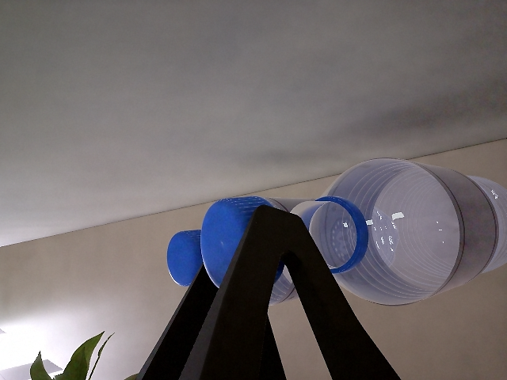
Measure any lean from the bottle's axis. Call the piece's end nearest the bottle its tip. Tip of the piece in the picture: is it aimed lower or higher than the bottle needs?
higher
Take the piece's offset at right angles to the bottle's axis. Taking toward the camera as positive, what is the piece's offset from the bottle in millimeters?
-2 mm
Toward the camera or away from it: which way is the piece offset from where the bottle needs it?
Away
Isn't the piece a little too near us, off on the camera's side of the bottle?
No
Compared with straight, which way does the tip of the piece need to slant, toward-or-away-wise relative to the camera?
Away from the camera
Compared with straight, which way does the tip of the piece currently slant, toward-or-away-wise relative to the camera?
Toward the camera
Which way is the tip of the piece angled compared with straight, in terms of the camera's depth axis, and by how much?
Toward the camera, 8°
